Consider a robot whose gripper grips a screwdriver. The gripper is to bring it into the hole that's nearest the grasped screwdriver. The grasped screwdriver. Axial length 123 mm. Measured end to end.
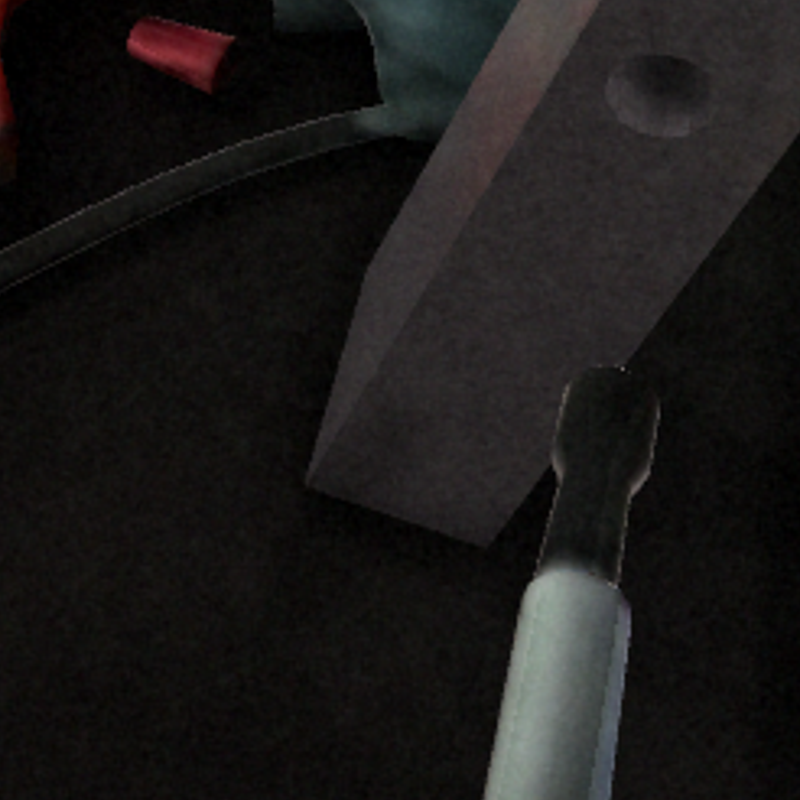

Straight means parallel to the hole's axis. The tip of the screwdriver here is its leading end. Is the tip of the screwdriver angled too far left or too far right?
Too far right
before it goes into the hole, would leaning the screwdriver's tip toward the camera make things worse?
no
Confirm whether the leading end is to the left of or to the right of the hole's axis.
Left
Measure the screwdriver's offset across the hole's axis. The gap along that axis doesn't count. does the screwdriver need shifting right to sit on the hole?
yes
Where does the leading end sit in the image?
x=612, y=395
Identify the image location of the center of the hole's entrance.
x=662, y=96
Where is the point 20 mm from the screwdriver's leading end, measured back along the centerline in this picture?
x=563, y=708
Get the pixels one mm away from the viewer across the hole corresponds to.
9.7
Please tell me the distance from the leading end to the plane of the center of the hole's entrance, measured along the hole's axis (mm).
26.4 mm
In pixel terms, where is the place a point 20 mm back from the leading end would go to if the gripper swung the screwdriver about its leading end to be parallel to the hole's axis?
x=573, y=731
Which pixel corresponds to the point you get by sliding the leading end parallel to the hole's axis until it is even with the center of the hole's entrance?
x=648, y=95
